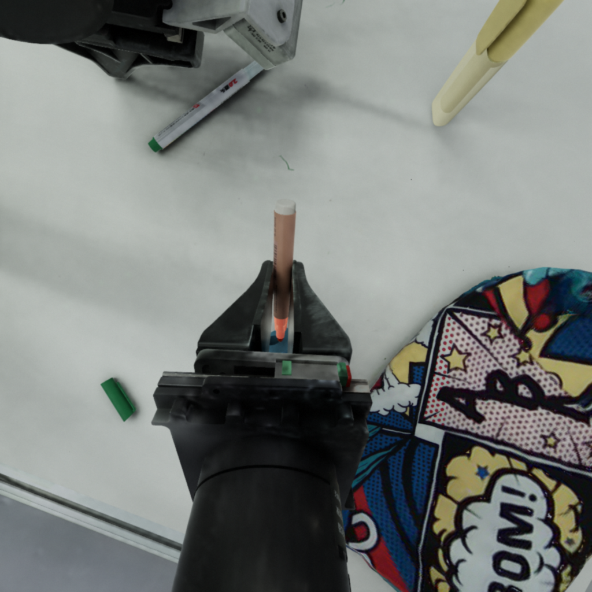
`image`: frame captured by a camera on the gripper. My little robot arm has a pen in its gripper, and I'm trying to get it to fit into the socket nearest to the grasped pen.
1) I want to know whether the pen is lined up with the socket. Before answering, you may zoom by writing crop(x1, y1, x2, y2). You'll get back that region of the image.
crop(220, 280, 320, 380)
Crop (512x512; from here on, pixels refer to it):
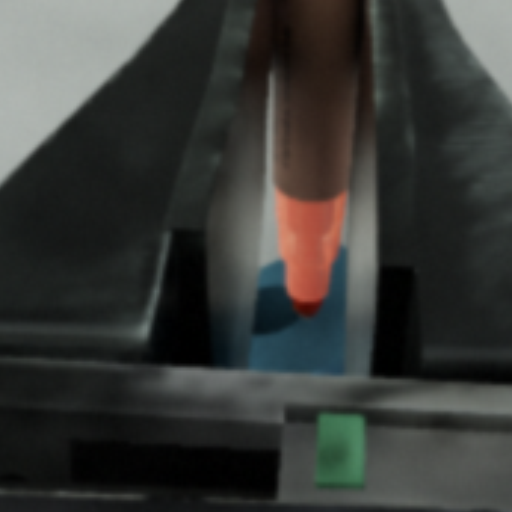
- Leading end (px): (307, 315)
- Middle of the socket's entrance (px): (267, 310)
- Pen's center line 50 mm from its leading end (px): (318, 34)
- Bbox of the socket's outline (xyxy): [227, 285, 306, 335]
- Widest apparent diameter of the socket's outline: 80 px
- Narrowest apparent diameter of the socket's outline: 47 px
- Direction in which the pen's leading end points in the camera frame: [-0.06, 0.80, 0.60]
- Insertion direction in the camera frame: [0.17, 0.87, 0.47]
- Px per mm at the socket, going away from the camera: 4.0
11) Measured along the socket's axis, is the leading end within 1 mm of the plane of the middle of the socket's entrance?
Yes
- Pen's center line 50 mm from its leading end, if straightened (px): (232, 10)
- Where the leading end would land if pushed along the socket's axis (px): (308, 318)
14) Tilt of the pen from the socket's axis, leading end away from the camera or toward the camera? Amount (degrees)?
Away, 11°
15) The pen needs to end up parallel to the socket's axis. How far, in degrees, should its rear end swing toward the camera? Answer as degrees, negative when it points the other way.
-11
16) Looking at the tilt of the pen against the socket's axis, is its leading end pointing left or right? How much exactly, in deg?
Left, 11°
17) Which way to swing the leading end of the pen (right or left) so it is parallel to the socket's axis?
Right
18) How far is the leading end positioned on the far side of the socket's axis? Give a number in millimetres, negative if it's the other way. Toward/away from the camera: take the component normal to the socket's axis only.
-4.8
